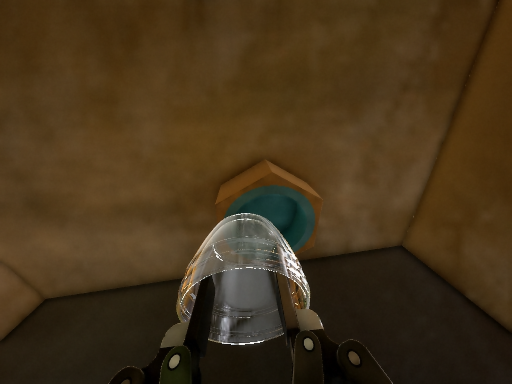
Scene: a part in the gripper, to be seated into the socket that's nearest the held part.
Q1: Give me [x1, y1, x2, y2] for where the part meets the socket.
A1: [150, 130, 400, 380]
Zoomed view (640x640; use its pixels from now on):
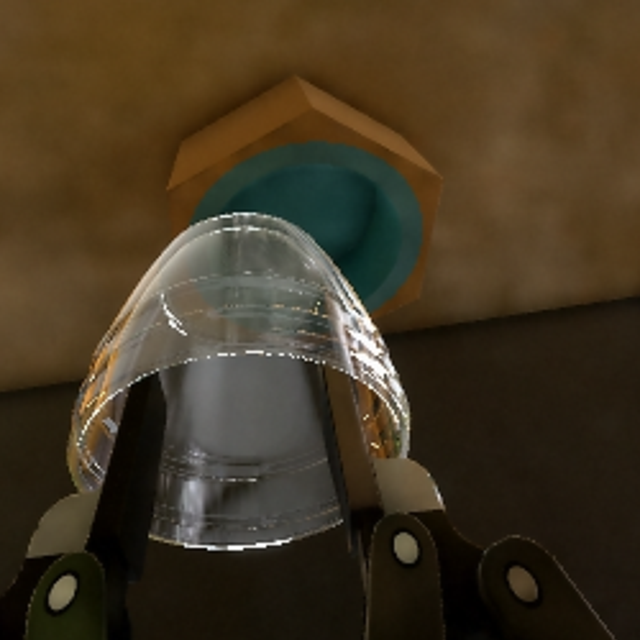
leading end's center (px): (244, 280)
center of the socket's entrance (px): (306, 251)
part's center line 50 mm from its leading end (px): (242, 406)
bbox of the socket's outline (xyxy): [208, 164, 401, 321]
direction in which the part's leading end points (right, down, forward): [-0.05, -0.42, 0.90]
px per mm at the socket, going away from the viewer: 1.9
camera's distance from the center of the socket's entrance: 17.3 cm
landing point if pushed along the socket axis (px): (244, 260)
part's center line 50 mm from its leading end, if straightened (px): (248, 406)
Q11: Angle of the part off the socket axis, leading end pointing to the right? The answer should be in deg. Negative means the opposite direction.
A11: +2
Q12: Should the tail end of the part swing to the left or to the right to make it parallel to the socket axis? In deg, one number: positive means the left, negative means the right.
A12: -2
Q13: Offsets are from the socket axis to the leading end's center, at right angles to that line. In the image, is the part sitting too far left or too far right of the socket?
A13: Left
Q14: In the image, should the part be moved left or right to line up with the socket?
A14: Right
